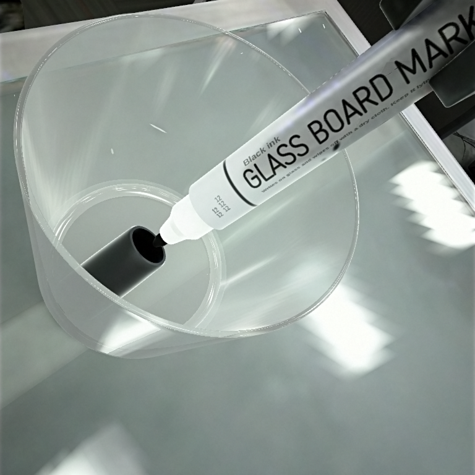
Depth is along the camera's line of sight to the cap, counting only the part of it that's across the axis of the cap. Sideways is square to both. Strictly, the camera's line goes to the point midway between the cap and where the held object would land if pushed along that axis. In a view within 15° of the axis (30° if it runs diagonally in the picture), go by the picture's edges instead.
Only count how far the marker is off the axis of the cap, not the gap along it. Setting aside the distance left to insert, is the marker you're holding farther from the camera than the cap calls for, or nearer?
Nearer
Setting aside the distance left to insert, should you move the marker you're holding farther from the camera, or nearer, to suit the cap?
Farther
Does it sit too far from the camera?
No.
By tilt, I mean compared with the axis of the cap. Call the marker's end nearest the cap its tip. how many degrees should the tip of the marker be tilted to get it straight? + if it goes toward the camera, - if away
+6°
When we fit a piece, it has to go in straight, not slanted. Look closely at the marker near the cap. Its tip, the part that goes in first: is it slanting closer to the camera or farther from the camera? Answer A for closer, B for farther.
B
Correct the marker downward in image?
No
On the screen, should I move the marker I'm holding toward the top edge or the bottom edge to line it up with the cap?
top
